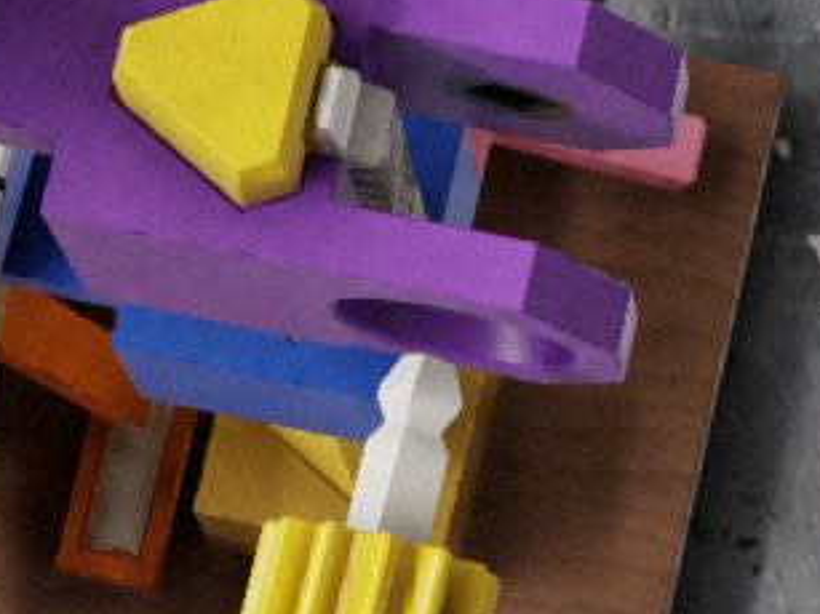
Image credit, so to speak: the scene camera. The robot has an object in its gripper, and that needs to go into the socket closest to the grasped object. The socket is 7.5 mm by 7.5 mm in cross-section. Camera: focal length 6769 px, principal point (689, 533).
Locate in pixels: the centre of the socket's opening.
(508, 98)

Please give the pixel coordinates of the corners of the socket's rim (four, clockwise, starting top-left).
(463, 91), (494, 85), (553, 104), (522, 111)

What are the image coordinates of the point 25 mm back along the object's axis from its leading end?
(376, 574)

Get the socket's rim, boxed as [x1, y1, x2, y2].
[463, 85, 553, 111]

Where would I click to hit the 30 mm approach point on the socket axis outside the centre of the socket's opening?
(452, 352)

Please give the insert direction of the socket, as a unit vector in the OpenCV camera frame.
[0.21, -0.96, 0.16]

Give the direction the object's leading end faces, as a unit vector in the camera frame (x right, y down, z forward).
[0.23, -0.96, 0.15]

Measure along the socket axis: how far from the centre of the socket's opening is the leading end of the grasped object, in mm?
32.5 mm

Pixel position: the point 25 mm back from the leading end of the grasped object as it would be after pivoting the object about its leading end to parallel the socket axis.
(381, 574)

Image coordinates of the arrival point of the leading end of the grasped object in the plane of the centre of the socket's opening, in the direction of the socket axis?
(491, 80)

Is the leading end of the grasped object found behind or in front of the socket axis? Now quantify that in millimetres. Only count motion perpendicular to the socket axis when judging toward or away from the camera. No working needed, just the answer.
In front, 6.9 mm

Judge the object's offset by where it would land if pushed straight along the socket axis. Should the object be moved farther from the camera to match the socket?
Yes

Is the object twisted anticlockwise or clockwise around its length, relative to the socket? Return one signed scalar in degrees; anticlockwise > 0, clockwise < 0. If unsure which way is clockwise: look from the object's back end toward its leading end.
-6

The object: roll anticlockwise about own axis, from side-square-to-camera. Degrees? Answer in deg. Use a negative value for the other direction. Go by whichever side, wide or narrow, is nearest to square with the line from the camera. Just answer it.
-31
